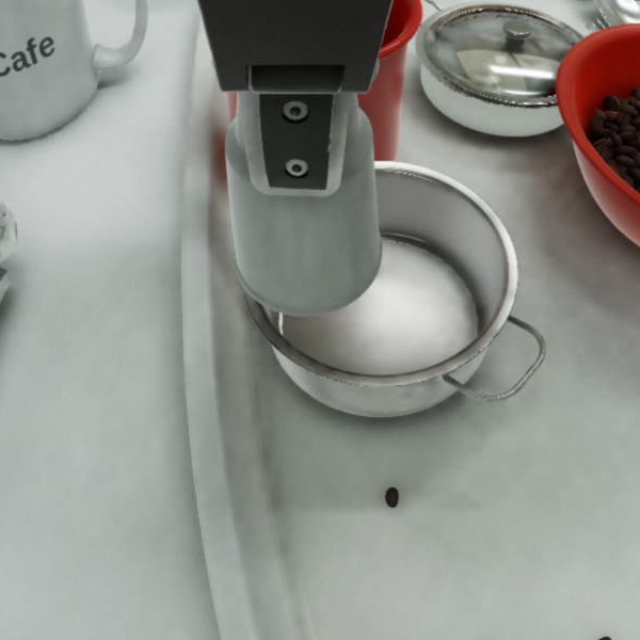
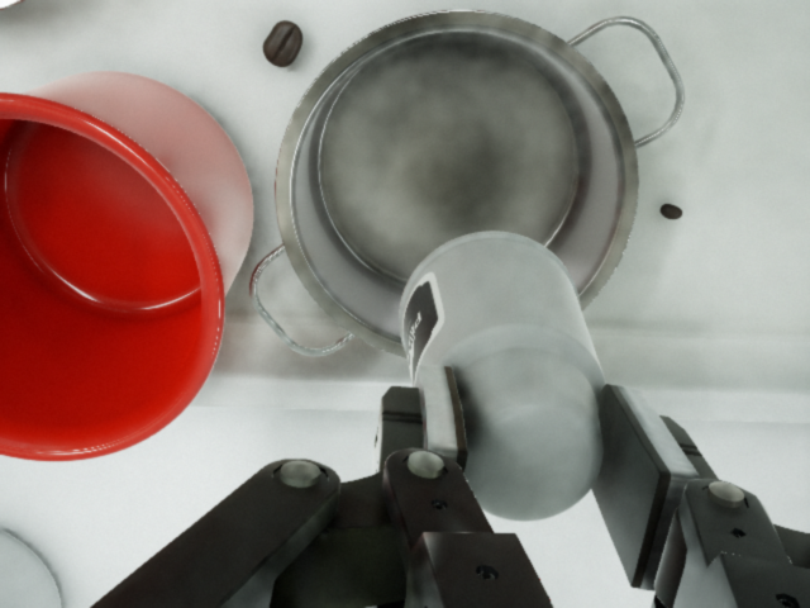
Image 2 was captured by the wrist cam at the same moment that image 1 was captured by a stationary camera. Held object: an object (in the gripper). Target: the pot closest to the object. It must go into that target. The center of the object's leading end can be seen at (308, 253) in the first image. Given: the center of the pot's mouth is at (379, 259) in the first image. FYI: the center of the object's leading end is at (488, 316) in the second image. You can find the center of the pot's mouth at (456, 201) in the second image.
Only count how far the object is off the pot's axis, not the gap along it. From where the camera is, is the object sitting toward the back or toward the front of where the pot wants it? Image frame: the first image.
front
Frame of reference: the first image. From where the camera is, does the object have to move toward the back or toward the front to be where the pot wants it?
back
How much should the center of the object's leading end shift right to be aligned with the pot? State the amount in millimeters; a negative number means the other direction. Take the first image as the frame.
24
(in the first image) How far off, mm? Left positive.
24 mm
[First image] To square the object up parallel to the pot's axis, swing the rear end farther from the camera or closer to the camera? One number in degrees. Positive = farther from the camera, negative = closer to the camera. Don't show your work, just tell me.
0
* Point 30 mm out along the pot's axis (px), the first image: (381, 201)
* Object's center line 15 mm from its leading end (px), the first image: (305, 222)
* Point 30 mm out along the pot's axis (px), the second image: (464, 236)
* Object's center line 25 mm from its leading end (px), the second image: (500, 358)
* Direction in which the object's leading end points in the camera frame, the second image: [-0.02, -0.38, 0.92]
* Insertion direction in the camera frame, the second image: [-0.01, -0.39, 0.92]
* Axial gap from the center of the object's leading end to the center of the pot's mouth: 20 mm
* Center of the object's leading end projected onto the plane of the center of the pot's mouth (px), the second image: (481, 288)
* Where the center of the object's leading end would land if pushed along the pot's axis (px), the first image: (312, 289)
